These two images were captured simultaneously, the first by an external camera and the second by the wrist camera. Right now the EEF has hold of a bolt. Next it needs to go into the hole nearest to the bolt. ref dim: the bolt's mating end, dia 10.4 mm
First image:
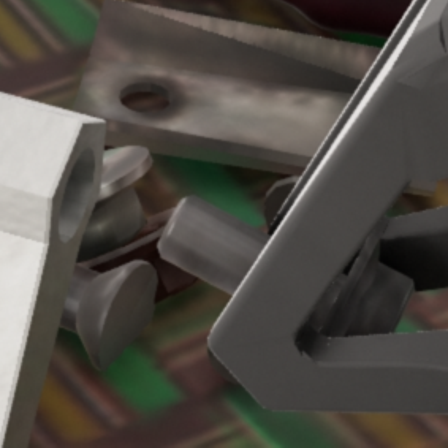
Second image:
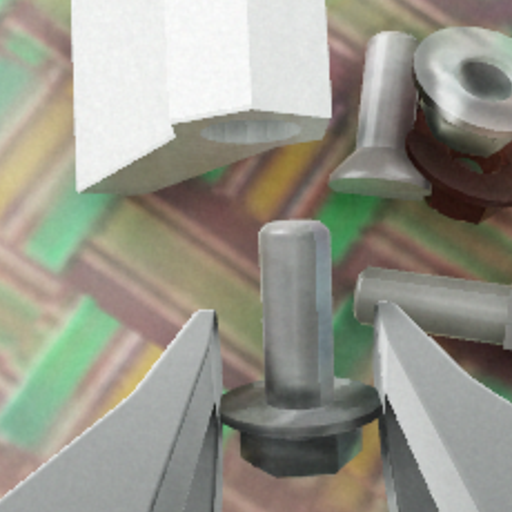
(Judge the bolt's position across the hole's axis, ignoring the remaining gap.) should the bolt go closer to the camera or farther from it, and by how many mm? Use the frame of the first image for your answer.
closer to the camera, 7.2 mm
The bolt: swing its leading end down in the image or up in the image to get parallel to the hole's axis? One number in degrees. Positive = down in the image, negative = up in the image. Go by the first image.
12
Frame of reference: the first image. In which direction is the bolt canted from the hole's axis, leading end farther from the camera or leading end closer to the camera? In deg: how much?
Closer, 9°
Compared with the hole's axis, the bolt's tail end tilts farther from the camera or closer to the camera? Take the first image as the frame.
Farther
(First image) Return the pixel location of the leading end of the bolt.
[169, 222]
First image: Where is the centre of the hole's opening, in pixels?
[77, 194]
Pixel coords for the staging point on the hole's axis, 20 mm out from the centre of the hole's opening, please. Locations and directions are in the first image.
[208, 231]
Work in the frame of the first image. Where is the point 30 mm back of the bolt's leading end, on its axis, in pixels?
[352, 319]
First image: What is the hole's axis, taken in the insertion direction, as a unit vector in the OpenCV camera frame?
[-0.94, -0.25, 0.22]
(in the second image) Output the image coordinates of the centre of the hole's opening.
[250, 132]
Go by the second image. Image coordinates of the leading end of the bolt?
[294, 223]
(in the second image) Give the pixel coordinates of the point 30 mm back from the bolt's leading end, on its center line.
[300, 421]
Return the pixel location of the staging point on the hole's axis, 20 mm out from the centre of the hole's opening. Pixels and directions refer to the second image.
[258, 272]
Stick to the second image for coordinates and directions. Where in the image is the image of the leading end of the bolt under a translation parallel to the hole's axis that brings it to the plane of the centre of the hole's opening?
[289, 137]
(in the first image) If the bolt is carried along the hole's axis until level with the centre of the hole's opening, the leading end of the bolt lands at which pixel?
[88, 200]
